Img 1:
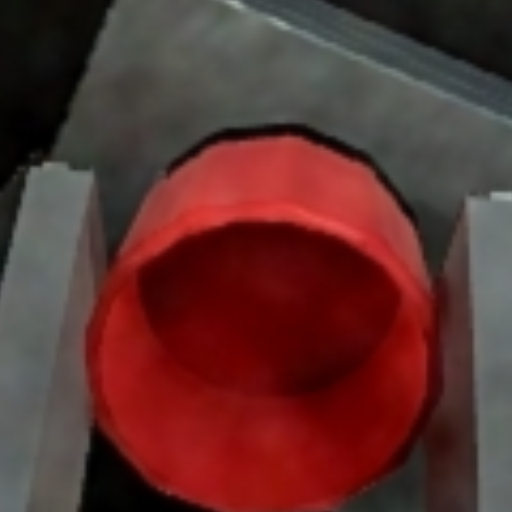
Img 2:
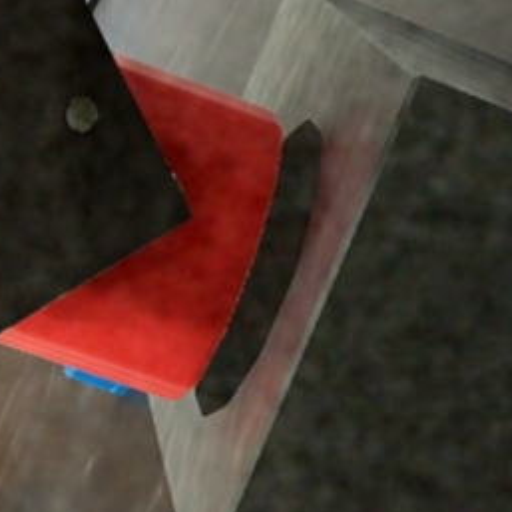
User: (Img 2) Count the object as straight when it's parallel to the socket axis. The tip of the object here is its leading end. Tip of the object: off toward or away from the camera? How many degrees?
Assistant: Toward, 4.0°
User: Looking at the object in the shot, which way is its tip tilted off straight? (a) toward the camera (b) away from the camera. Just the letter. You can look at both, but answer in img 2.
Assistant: a
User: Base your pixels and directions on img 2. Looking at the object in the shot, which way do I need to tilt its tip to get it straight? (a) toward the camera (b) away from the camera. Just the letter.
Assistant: b
